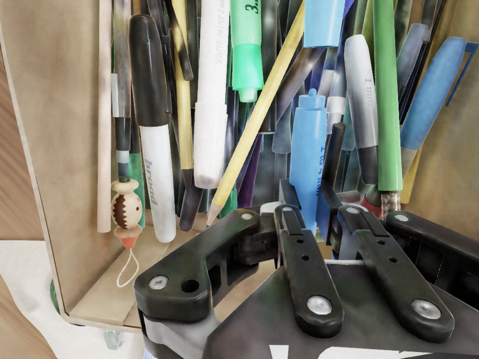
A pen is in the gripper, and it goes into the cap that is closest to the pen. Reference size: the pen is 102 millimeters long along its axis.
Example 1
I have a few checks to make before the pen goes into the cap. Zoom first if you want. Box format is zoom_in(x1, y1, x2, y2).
zoom_in(200, 0, 400, 200)
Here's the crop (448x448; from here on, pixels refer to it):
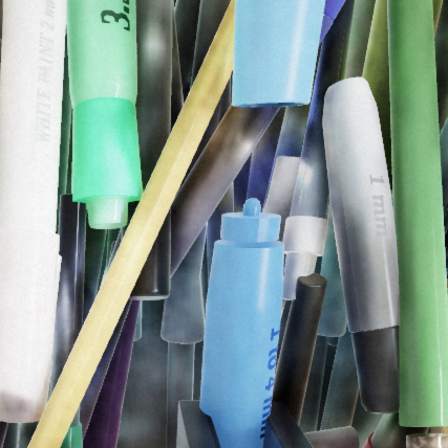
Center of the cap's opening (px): (270,104)
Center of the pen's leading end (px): (252,197)
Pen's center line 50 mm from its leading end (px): (235,404)
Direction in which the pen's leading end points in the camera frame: [-0.01, -0.92, -0.38]
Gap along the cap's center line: 18.7 mm
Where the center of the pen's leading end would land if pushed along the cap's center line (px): (259,104)
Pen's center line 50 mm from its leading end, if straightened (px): (236,405)
